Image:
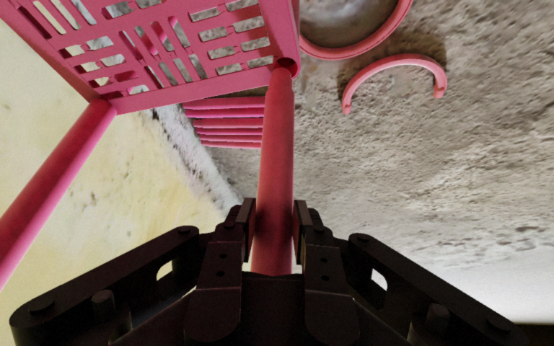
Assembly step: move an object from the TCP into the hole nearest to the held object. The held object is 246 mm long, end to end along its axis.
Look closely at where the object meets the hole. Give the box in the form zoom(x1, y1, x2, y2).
zoom(240, 50, 340, 150)
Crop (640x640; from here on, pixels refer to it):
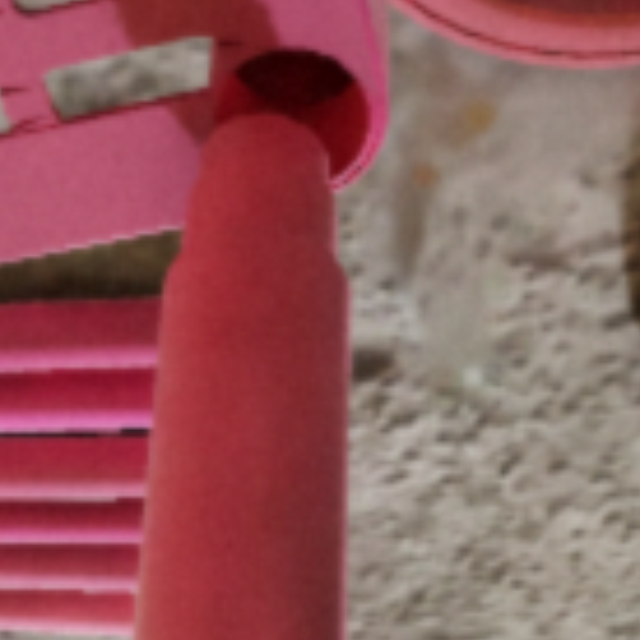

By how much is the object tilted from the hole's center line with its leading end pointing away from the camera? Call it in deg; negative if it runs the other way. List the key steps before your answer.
If it were straight, the object would be seen about 32° from end-on
It's seen about 41° from end-on
Its rear end leans 41 - 32 = 9° further from the camera, so its leading end points nearer to the camera
Final answer: -9

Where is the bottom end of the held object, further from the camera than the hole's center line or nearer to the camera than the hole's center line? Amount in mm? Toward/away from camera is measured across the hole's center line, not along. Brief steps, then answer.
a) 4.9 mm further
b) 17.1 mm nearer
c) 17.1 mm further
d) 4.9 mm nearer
Leading end at (263, 167), hole at (292, 121)
Gap along the axis ≈ 3.8 mm
Pushed straight in, it lands at (265, 151)
Its miss has a component of 32.4 px further from the camera
Scale that way ≈ 6.58 px/mm
Offset = 32.4 / 6.58 = 4.9 mm
Final answer: a

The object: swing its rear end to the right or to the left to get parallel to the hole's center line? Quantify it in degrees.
left, 1 degree
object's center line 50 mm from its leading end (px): (249, 447)
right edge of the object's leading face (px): (328, 170)
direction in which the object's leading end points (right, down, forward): [0.04, -0.88, 0.47]
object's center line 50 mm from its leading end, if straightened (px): (245, 404)
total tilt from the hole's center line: 9 degrees
